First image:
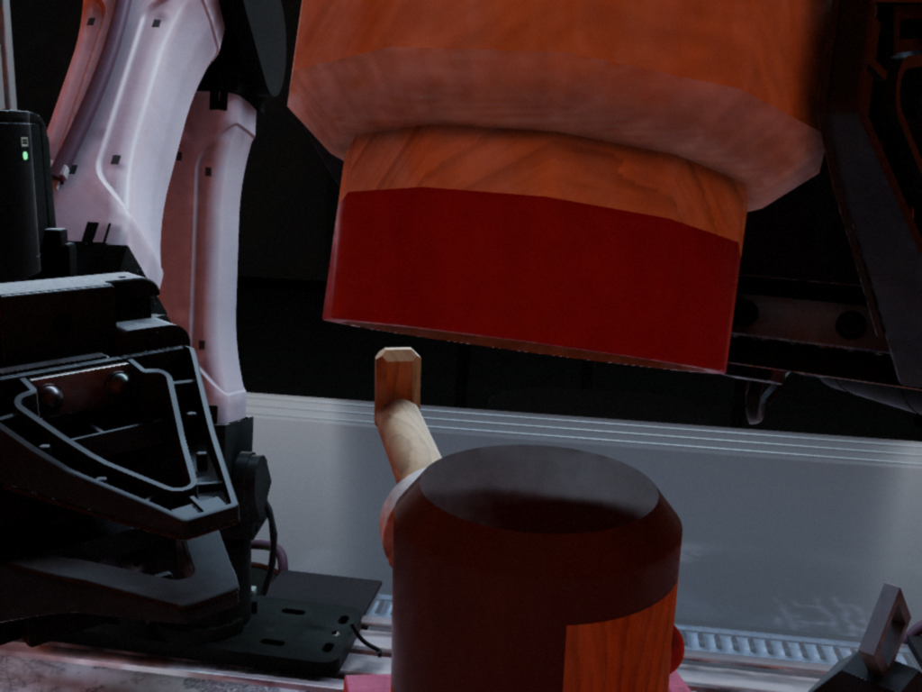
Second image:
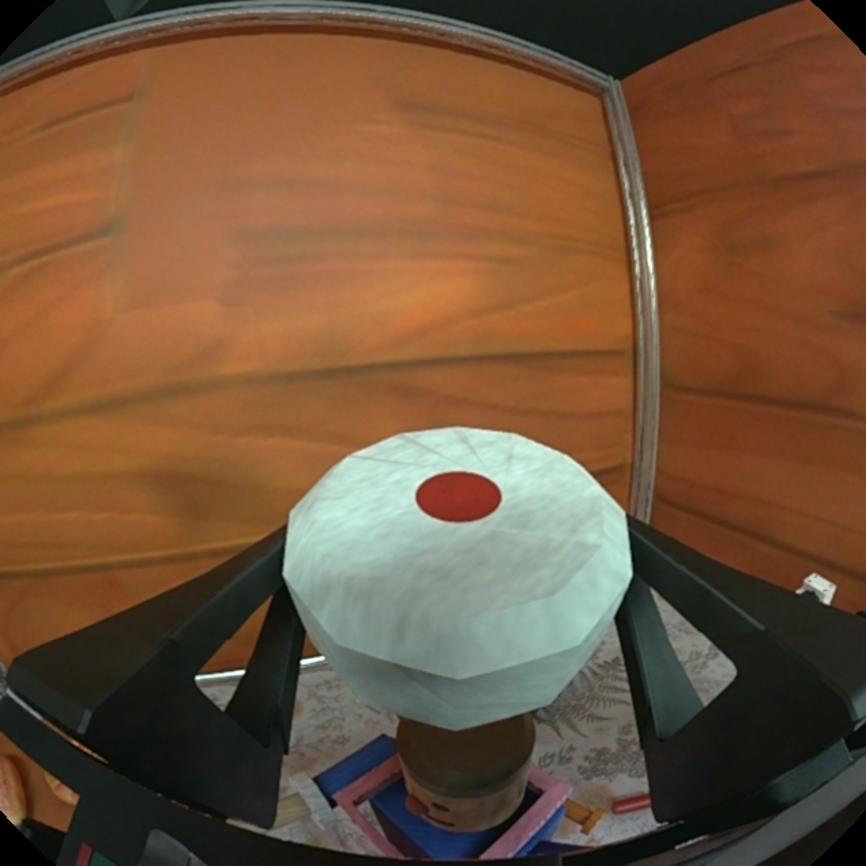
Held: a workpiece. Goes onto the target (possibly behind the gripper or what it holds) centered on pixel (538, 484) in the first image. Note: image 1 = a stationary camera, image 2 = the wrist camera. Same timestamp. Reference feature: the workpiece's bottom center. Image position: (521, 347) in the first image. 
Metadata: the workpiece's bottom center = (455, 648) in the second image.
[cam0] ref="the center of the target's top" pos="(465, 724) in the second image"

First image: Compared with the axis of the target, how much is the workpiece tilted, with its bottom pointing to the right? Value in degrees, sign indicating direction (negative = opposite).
-5
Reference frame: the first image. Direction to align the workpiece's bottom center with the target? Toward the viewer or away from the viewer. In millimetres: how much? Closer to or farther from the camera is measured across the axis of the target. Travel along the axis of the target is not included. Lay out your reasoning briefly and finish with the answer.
The first image: bottom at (521, 347), target at (538, 484)
The second image: bottom at (455, 648), target at (465, 724)
Let g be the gap along the axis, d the offset away from the first image's camera, and s the offset to the right in the first image
s ≈ -3.5 mm
In the first image it looks 19.1 mm out along the axis: 0.93 g + 0.36 d = 19.1
In the second image it looks 24.5 mm out along the axis: 0.58 g - 0.72 d - 0.38 s = 24.5
Solving: g = 25.2 mm, d = -11.9 mm
=> 11.9 mm away
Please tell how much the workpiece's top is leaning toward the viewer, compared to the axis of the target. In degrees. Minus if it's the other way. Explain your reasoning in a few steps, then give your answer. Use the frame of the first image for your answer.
If it were straight, the workpiece would be seen about 77° from end-on
It's seen about 91° from end-on
Its top leans 91 - 77 = 14° away from the viewer, so its bottom points toward the viewer
=> -14
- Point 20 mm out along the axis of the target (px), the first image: (544, 362)
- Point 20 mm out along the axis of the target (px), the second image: (464, 686)
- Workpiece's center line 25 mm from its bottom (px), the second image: (456, 600)
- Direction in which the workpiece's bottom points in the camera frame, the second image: [0.03, 0.89, 0.46]
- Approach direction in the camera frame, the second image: [0.06, 0.98, 0.21]
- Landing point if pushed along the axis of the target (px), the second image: (457, 697)
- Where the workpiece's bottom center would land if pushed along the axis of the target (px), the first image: (514, 511)
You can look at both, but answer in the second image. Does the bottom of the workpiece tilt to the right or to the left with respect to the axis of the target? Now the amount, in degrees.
2° left
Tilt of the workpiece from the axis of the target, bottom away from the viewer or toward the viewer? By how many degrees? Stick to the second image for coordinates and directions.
15° away
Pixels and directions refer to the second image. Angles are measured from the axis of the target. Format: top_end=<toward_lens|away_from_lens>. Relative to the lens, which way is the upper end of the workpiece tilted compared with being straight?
top_end=toward_lens
